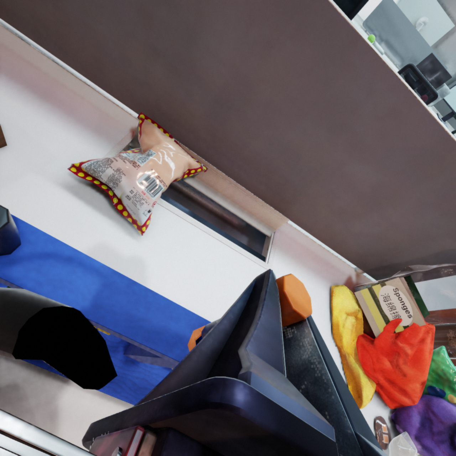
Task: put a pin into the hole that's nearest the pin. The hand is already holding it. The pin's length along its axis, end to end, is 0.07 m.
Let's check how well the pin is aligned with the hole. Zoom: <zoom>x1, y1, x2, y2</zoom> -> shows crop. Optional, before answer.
<zoom>140, 290, 240, 390</zoom>
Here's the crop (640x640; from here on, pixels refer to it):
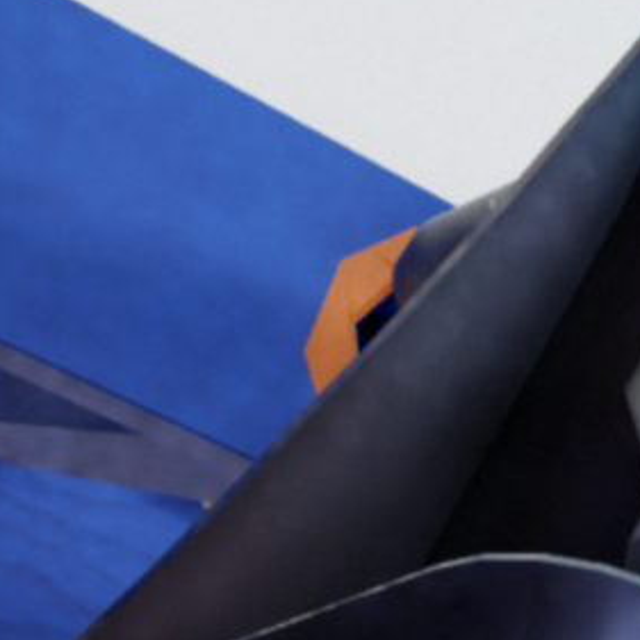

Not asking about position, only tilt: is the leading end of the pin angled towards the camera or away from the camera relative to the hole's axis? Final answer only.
towards

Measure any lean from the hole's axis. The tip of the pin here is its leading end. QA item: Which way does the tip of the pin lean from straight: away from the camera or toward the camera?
The tip leans 13° toward the camera.

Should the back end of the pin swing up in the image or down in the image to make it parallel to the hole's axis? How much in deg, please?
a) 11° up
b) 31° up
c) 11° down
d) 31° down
c

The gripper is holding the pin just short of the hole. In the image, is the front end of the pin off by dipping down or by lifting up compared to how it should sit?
down

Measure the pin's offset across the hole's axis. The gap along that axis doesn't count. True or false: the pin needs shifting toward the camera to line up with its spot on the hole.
False

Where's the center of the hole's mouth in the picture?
(411, 350)

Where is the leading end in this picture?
(417, 285)

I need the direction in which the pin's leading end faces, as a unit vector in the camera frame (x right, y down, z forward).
[-0.66, 0.51, 0.55]

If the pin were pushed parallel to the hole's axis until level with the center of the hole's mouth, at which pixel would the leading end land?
(360, 292)
